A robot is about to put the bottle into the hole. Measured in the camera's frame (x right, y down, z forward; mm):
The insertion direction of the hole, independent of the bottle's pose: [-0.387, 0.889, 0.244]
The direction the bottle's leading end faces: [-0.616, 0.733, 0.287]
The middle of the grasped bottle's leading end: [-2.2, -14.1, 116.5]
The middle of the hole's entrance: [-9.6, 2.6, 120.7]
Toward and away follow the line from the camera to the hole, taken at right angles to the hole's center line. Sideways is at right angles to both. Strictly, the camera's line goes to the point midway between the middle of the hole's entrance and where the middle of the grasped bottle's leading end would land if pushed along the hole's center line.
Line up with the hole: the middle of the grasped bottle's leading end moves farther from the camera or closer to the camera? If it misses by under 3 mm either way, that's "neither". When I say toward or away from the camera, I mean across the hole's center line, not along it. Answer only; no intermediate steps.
neither
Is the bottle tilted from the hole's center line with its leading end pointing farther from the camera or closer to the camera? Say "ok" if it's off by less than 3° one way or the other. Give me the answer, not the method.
farther
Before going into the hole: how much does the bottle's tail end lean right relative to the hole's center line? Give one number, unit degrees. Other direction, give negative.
+16
